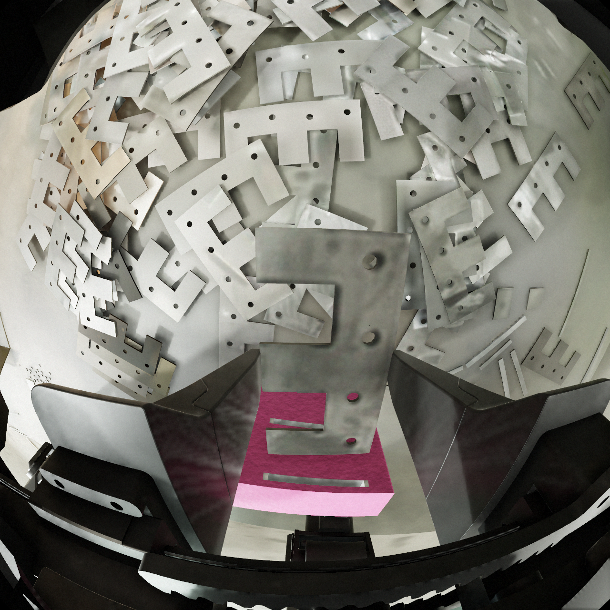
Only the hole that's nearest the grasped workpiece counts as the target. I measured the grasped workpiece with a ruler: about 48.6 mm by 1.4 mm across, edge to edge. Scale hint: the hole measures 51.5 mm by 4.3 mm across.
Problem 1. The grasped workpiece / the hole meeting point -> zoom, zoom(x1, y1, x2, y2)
zoom(180, 190, 550, 560)
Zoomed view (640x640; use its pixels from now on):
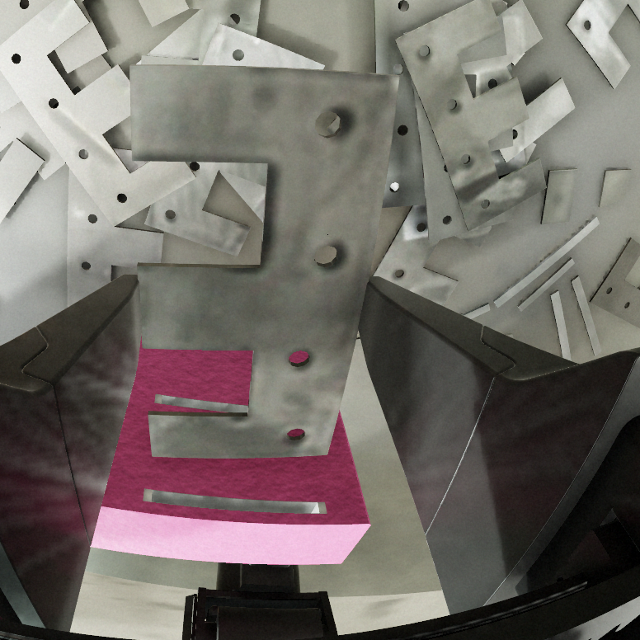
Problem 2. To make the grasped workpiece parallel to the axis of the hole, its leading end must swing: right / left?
Left
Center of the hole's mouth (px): [237, 504]
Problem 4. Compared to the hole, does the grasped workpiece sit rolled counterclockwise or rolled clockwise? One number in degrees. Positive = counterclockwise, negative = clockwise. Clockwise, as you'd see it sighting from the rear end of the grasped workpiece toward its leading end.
0.1
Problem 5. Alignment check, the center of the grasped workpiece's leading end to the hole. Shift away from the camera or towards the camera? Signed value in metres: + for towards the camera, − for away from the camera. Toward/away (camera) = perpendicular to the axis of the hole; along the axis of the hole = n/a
0.0011
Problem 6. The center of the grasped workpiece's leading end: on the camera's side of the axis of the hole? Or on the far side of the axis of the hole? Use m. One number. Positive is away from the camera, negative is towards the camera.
0.0011
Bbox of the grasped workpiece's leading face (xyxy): [151, 451, 327, 456]
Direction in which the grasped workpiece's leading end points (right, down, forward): [-0.02, 0.92, 0.39]
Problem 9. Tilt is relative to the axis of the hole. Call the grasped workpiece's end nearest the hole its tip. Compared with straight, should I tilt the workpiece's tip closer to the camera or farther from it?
Closer to the camera.
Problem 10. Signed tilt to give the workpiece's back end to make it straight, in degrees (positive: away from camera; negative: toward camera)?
+3.7°
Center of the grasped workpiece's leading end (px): [240, 456]
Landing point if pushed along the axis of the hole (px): [225, 497]
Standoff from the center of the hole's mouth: 0.0214 m
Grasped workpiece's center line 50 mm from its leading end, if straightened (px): [287, 313]
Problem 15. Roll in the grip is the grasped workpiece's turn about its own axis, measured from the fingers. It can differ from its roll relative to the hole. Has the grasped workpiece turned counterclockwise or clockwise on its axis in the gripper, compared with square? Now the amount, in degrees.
Counterclockwise, 0.1°
